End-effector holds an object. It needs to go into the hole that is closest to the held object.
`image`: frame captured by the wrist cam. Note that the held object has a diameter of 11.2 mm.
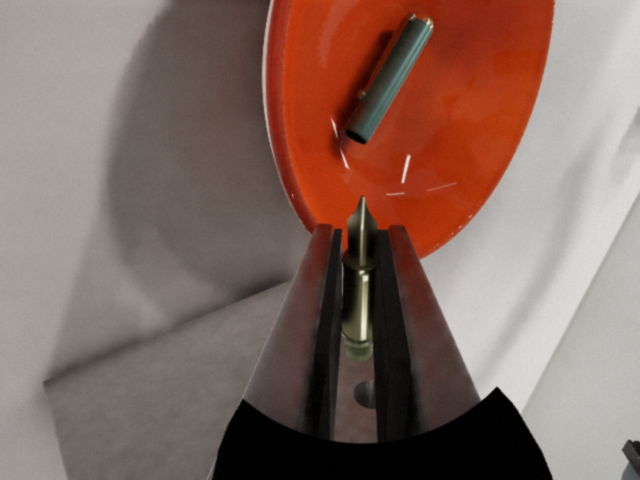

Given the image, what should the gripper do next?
Tilt the object's tail end 17 deg farther from the camera, pivoting on its leading end. Move the object 5.0 mm right and 2.9 mm farther from the camera. Then push it straight in.
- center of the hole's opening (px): (371, 394)
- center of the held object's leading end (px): (358, 350)
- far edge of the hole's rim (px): (372, 380)
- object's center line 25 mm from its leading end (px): (360, 299)
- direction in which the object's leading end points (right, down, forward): [0.05, 0.71, 0.70]
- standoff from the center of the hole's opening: 21.1 mm
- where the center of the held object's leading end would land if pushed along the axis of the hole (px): (355, 399)
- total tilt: 17 deg
